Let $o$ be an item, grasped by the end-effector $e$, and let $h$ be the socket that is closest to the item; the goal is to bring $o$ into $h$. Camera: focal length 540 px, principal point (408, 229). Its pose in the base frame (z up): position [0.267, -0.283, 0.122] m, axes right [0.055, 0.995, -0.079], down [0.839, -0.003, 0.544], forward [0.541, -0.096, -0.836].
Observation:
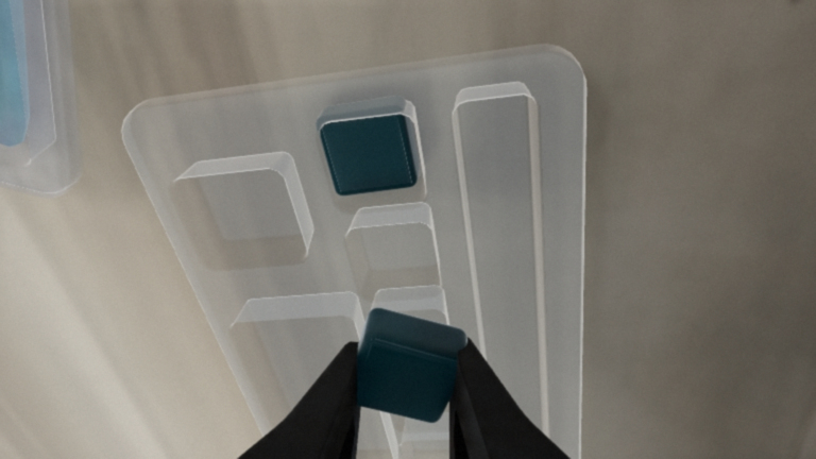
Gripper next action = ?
Turn the item 25° counterclockwise, as seen from its tail end. Move the item 5.7 mm left. Then guide it straight in.
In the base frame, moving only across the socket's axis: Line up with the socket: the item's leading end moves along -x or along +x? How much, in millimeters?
-x, 0.6 mm
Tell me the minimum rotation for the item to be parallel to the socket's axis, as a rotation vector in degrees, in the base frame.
[1, 0, 0]
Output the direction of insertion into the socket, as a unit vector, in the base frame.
[0.00, 0.00, -1.00]
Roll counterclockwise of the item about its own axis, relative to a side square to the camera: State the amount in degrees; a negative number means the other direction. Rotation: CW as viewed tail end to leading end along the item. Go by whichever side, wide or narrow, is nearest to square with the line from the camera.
-12
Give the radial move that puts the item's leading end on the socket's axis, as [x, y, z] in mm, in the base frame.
[-0.6, -5.6, 0.0]
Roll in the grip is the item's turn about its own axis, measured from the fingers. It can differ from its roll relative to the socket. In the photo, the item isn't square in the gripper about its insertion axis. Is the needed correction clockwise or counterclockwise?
Counterclockwise
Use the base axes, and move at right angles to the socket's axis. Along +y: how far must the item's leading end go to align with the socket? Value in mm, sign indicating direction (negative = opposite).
-5.6
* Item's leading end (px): (407, 348)
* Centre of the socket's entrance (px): (393, 264)
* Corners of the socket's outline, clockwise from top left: (341, 230), (431, 221), (443, 296), (360, 302)
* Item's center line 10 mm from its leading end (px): (403, 385)
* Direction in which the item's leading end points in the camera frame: [0.06, -0.54, 0.84]
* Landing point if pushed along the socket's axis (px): (416, 266)
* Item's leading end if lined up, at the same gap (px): (380, 345)
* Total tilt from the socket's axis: 1°
